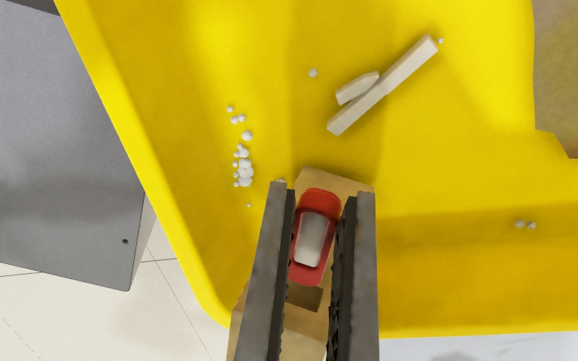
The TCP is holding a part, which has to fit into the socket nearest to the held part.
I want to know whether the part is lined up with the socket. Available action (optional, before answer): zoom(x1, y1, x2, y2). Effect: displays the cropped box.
zoom(210, 151, 420, 361)
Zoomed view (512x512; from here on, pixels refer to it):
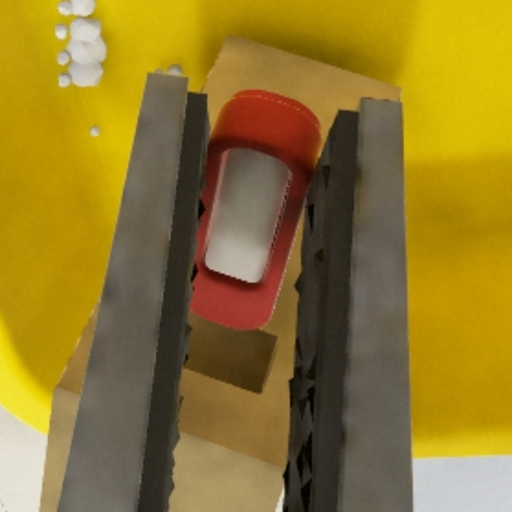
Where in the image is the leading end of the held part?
(227, 301)
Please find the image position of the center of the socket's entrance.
(219, 347)
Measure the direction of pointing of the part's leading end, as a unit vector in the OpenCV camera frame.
[-0.10, 0.64, 0.76]
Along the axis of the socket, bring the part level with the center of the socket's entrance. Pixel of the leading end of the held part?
(213, 357)
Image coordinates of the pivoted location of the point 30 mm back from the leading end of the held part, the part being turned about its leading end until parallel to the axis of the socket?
(268, 135)
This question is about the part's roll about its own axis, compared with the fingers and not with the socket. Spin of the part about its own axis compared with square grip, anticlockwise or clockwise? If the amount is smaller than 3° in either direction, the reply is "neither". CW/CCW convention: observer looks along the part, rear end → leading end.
clockwise
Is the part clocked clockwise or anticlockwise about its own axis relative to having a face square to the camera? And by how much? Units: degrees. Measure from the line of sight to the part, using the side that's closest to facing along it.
clockwise, 4°
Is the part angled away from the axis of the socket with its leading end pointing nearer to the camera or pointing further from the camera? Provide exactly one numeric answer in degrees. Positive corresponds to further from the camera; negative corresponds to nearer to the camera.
9
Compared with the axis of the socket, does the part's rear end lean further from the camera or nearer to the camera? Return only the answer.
nearer
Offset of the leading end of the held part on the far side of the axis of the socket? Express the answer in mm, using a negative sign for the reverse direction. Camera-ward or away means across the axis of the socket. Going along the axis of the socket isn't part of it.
-1.8
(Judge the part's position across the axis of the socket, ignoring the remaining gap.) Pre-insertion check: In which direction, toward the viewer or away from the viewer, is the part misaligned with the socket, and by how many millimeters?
Toward the viewer, 1.8 mm
